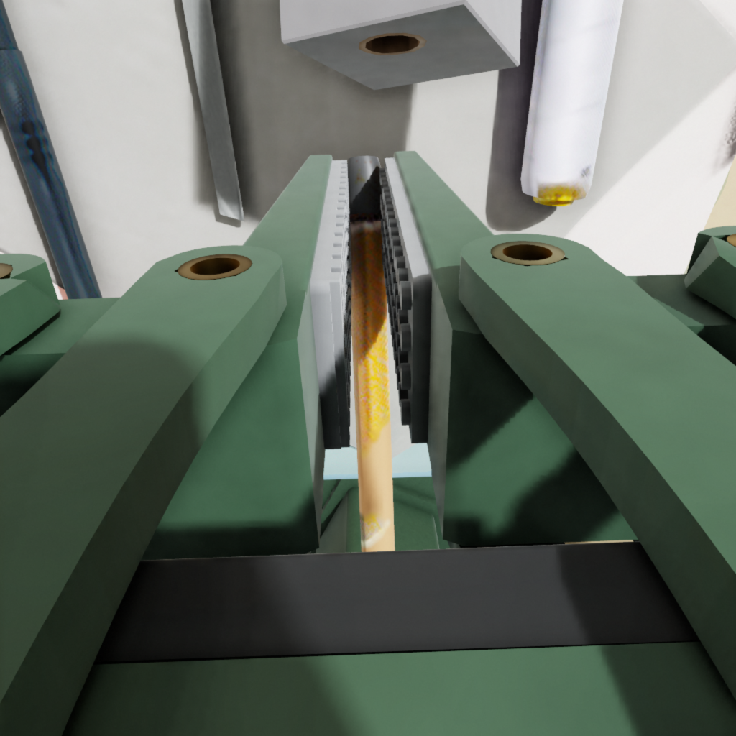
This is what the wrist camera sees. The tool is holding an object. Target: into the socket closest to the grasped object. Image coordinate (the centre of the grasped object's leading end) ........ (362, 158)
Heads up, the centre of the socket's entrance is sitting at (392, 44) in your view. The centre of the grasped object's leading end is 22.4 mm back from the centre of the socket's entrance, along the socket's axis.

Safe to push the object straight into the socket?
Not yet. Shift the object 7 mm right and 3 mm to the far side. Then guide it straight in.
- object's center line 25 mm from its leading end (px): (367, 278)
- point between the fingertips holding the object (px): (365, 214)
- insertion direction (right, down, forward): [-0.02, -0.98, -0.21]
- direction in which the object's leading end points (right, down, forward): [-0.04, -0.98, -0.19]
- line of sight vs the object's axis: 81°
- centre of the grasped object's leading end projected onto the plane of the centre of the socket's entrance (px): (359, 41)
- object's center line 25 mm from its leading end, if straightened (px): (365, 278)
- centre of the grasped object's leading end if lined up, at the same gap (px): (393, 159)
